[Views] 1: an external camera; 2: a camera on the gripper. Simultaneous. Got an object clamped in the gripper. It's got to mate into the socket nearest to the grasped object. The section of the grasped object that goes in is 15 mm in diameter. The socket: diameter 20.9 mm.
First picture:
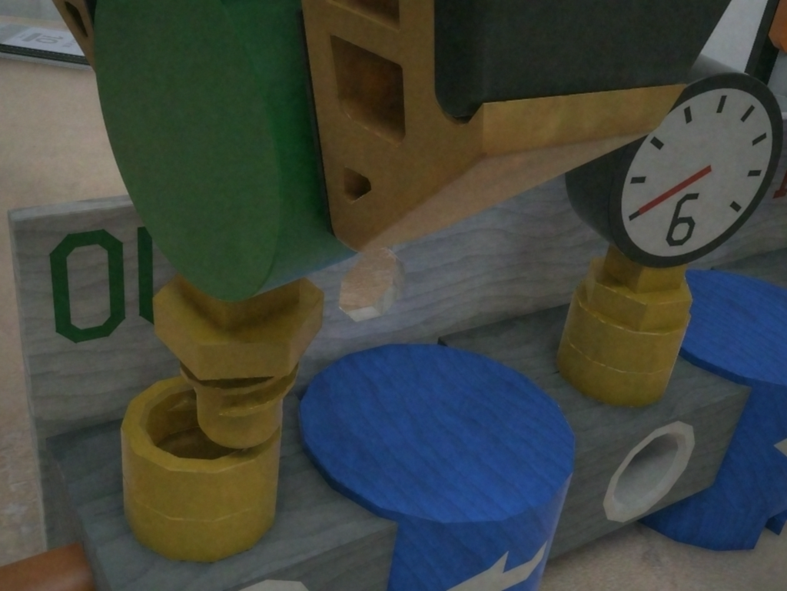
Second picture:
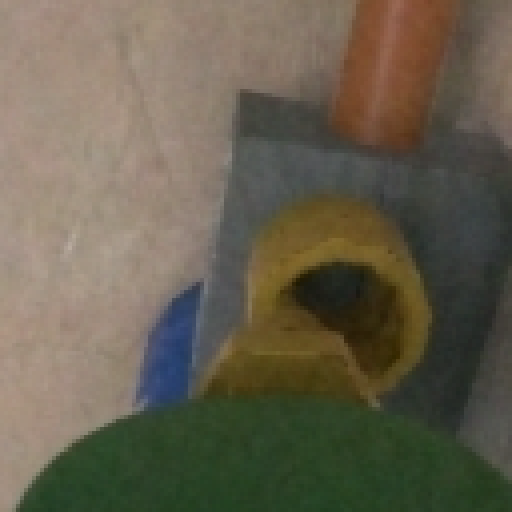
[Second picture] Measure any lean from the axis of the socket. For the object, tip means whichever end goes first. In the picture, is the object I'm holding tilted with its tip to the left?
No

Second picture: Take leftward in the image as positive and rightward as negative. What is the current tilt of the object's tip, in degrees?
-3°

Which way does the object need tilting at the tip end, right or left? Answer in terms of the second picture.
Left

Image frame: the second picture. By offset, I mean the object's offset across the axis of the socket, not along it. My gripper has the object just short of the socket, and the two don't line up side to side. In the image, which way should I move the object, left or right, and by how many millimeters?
Right, 8.8 mm

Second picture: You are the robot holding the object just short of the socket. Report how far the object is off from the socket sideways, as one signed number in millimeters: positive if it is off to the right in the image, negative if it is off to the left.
-8.8 mm

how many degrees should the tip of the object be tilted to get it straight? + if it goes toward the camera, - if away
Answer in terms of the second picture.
+6°

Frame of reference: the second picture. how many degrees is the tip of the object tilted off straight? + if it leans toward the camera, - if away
-6°
